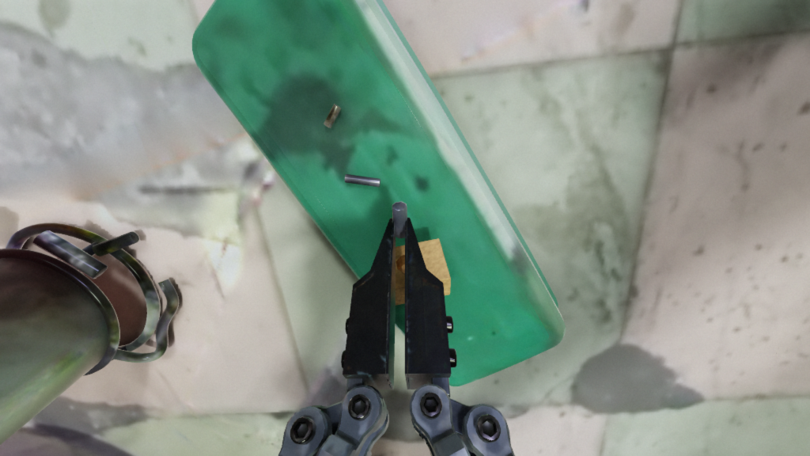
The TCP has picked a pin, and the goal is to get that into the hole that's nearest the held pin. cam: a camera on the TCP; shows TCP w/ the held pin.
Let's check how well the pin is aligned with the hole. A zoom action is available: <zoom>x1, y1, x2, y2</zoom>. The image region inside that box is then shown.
<zoom>350, 190, 480, 320</zoom>
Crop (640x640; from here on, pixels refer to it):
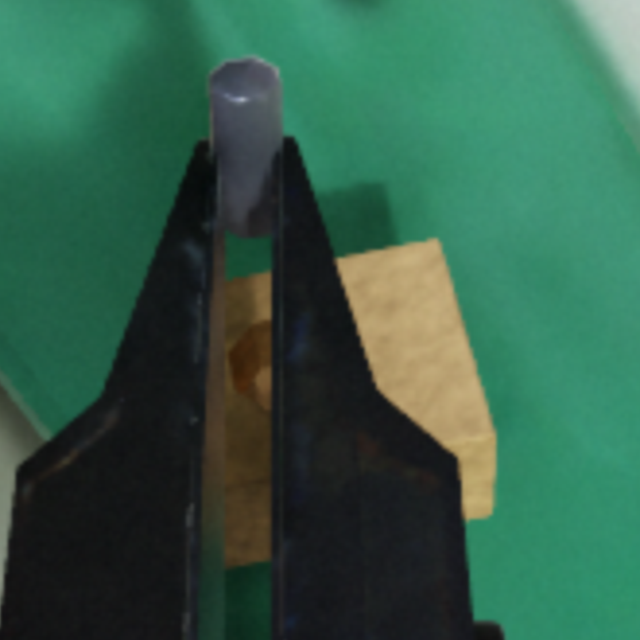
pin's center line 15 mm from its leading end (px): (244, 83)
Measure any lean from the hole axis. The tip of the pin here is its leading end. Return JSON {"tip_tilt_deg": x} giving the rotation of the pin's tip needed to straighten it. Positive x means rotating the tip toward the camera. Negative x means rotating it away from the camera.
{"tip_tilt_deg": -5}
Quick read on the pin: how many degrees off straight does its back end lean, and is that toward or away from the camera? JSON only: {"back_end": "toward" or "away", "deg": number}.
{"back_end": "away", "deg": 5}
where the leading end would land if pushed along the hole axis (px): (282, 385)
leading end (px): (251, 215)
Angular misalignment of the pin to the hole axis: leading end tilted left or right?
left
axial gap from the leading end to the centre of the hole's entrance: 28.8 mm
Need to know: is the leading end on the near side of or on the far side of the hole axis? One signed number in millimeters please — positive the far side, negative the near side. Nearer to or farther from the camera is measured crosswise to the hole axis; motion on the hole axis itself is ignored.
-2.6
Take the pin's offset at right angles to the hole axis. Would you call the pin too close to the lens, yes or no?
Yes
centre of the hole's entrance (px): (283, 362)
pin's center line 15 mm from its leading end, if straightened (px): (229, 99)
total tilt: 7 degrees
